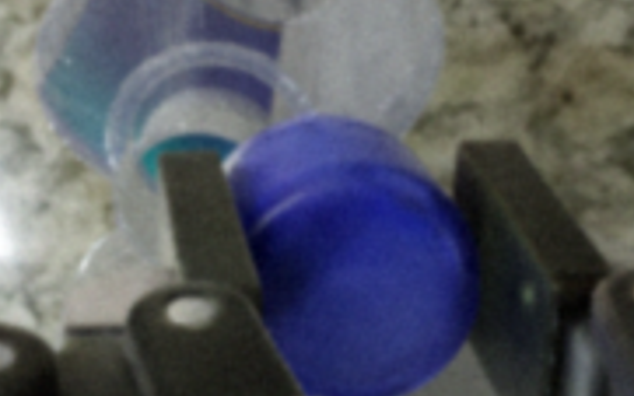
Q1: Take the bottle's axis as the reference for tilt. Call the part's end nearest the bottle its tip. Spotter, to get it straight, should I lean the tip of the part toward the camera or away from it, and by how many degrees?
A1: Toward the camera, 12°
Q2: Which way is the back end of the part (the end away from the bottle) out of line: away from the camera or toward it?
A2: Toward it
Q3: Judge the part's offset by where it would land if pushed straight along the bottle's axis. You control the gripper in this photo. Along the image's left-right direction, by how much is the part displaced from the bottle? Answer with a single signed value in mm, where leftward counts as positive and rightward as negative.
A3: -16.0 mm
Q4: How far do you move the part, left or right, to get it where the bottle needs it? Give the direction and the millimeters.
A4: 16.0 mm left
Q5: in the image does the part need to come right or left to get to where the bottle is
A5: left
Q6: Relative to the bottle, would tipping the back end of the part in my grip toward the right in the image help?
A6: No
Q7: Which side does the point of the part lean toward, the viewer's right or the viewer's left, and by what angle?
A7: The viewer's left, 10°
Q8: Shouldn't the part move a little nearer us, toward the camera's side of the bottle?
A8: No
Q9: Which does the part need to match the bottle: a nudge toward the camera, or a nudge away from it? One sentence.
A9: It needs a nudge away from the camera.
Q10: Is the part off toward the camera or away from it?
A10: toward
